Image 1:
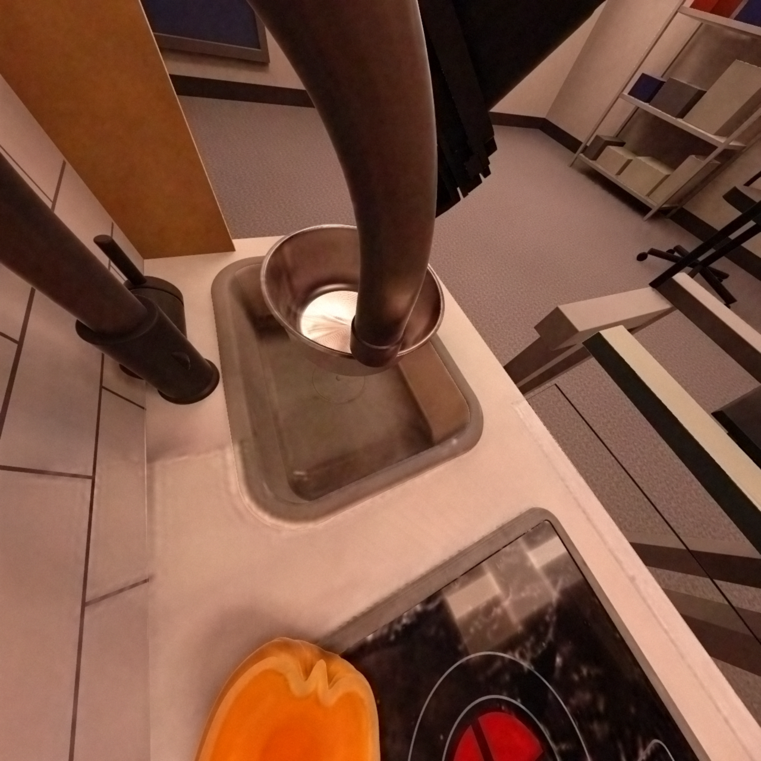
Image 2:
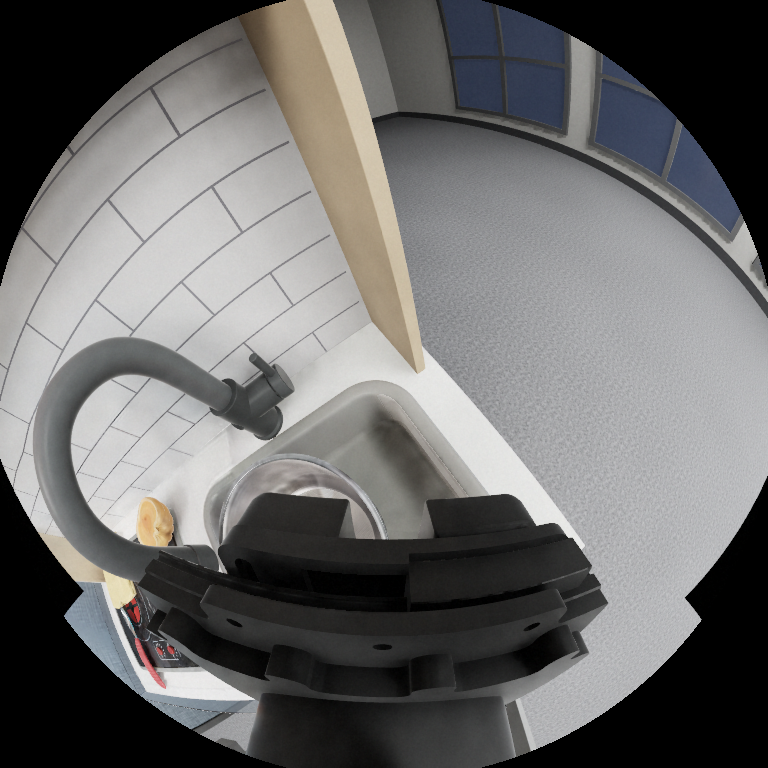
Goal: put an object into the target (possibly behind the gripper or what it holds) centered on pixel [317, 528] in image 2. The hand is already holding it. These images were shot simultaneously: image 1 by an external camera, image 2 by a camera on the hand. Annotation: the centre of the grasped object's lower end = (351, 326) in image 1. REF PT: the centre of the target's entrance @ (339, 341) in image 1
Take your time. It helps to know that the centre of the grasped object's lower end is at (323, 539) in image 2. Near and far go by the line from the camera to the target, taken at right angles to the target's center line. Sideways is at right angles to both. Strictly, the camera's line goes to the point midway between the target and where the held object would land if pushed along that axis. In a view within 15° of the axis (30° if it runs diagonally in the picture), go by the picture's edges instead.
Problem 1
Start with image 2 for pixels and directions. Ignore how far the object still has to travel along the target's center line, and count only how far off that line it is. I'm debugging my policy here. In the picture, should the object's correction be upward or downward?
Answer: Upward
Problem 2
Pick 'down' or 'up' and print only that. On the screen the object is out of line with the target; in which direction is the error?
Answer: down
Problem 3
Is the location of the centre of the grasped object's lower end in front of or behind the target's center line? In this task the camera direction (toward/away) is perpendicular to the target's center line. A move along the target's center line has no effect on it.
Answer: In front
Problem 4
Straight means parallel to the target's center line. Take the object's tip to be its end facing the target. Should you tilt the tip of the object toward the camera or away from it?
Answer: away
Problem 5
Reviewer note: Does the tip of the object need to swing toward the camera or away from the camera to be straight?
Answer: The tip needs to swing 2° away from the camera.
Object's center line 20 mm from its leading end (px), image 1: (354, 310)
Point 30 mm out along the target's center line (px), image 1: (340, 316)
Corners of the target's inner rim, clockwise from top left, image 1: (216, 266), (375, 249), (484, 428), (267, 525)
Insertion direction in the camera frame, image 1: [-0.16, 0.47, 0.87]
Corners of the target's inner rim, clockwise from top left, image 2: (201, 501), (378, 375), (500, 534), (271, 648)
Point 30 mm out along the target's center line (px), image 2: (298, 530)
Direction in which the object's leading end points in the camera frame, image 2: [0.23, 0.35, 0.91]
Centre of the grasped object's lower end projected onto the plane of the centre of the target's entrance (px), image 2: (329, 538)
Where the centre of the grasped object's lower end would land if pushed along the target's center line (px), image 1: (350, 334)
